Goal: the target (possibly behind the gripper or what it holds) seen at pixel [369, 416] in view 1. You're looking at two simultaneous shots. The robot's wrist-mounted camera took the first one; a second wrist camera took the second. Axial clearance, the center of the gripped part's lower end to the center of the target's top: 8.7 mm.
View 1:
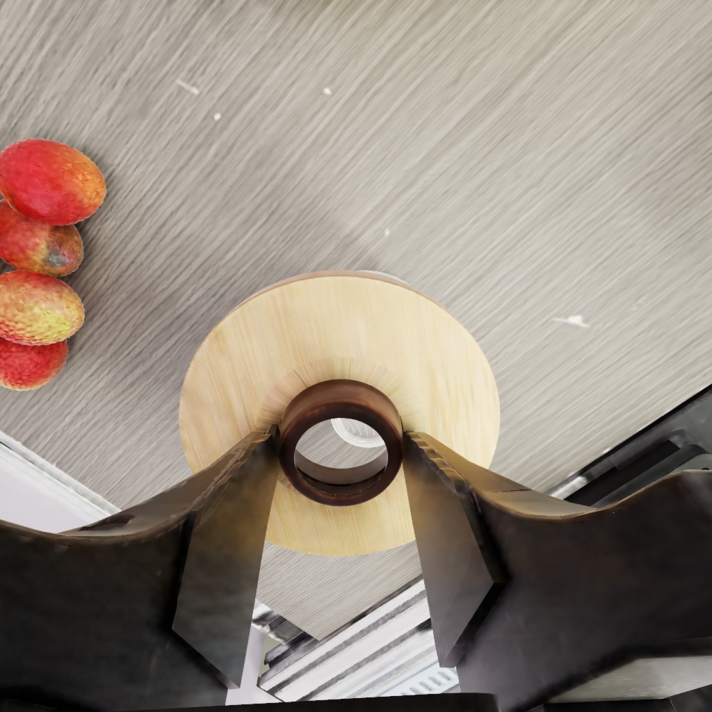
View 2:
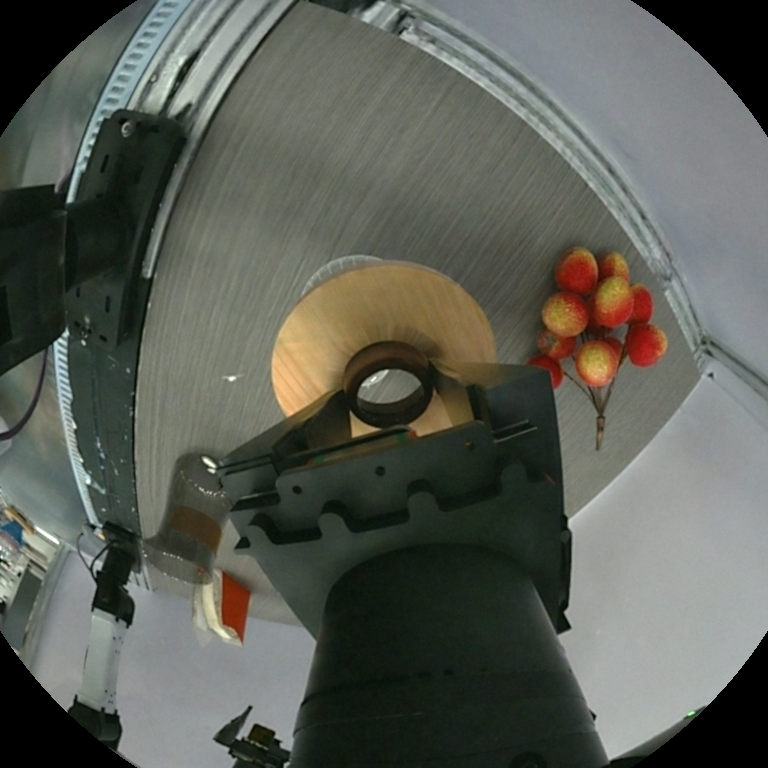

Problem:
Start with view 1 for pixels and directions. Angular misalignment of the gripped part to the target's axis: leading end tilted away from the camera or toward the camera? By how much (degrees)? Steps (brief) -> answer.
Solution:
If it were straight, the gripped part would be seen about 31° from end-on
It's seen about 30° from end-on
Its tail end leans 31 - 30 = 1° toward the camera, so its leading end points away from the camera
Answer: Away, 1 deg
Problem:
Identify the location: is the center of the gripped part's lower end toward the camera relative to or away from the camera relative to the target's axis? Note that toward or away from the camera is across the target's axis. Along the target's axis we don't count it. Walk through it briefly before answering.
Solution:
View 1: leading end at (341, 419), target at (369, 416)
View 2: leading end at (385, 368), target at (362, 362)
Let g be the gap along the axis, d the offset away from view 1's camera, and s the offset to the right in view 1
s ≈ -11.6 mm
In view 1 it looks 0.4 mm out along the axis: 0.51 g + 0.86 d + 0.06 s = 0.4
In view 2 it looks 4.8 mm out along the axis: 0.47 g - 0.85 d + 0.24 s = 4.8
Solving: g = 8.9 mm, d = -4.0 mm
Answer: Toward
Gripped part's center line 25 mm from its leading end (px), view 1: (341, 455)
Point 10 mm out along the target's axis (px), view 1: (370, 428)
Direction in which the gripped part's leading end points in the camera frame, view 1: [-0.03, -0.35, 0.94]
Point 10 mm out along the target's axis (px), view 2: (362, 370)
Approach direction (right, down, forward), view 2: [-0.10, -0.53, 0.84]
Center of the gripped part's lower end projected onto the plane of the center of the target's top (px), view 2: (383, 361)
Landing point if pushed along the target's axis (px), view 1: (341, 408)
